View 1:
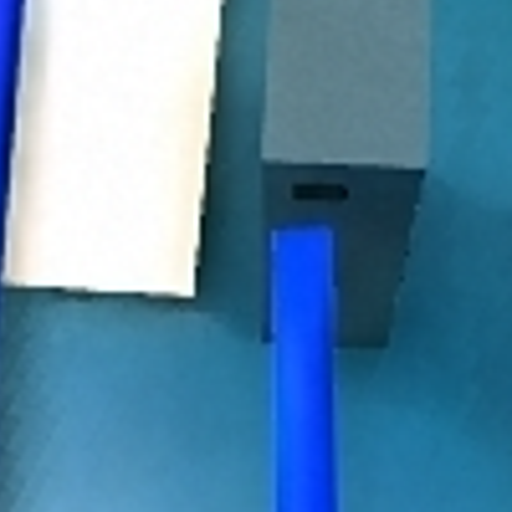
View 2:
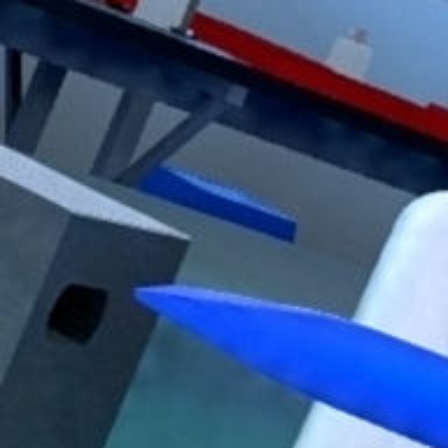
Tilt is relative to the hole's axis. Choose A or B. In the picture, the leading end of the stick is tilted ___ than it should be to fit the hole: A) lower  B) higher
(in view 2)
A
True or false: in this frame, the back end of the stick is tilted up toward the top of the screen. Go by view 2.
True
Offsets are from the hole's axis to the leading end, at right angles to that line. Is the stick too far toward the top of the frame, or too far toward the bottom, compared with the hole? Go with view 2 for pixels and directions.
Too far toward the top
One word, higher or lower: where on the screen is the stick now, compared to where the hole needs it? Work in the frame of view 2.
higher
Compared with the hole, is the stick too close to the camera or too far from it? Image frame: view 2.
Too close
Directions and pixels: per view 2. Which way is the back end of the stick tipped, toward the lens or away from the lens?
Away from the lens
